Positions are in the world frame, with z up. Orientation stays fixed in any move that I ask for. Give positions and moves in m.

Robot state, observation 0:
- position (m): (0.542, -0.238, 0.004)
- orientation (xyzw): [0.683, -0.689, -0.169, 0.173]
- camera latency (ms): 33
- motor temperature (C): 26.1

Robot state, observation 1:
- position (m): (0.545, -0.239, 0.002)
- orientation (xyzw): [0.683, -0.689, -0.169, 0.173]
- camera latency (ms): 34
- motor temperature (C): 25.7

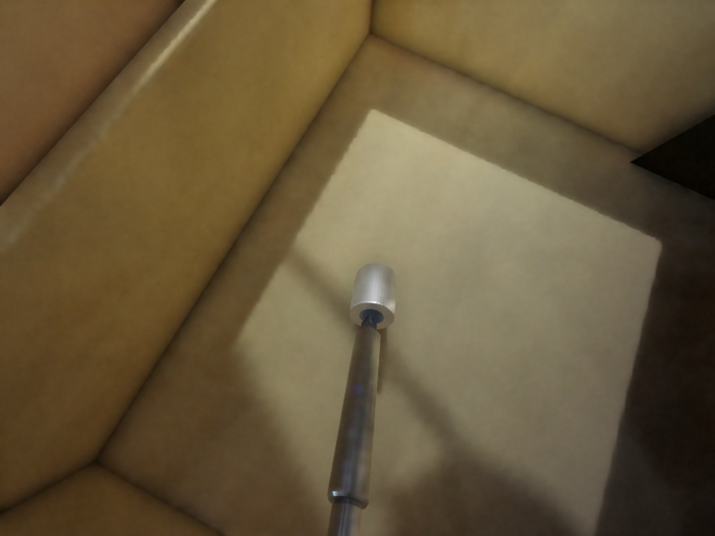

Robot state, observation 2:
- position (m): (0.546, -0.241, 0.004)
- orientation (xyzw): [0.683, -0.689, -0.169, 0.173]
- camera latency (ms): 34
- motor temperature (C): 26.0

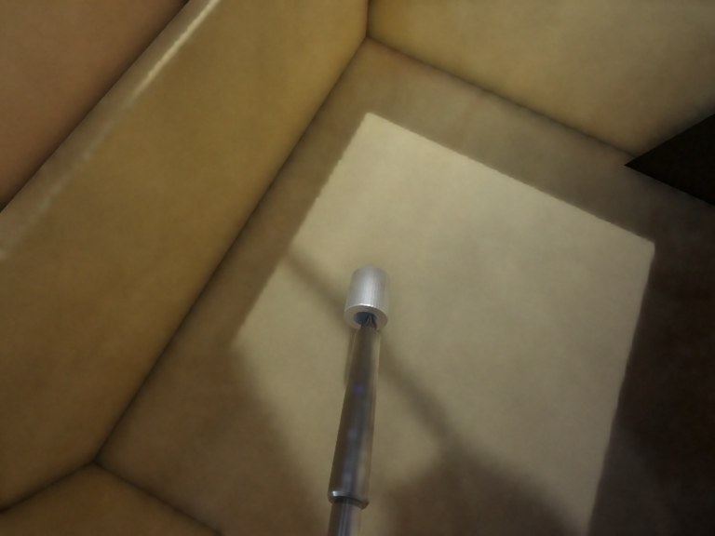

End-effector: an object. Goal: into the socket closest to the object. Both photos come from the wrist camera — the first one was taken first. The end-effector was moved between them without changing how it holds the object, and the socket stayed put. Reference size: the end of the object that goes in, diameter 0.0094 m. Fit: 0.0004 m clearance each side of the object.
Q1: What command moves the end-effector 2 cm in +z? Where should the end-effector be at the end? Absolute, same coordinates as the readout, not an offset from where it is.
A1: (0.546, -0.241, 0.024)
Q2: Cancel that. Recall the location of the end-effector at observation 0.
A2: (0.542, -0.238, 0.004)
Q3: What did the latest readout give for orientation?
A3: [0.683, -0.689, -0.169, 0.173]
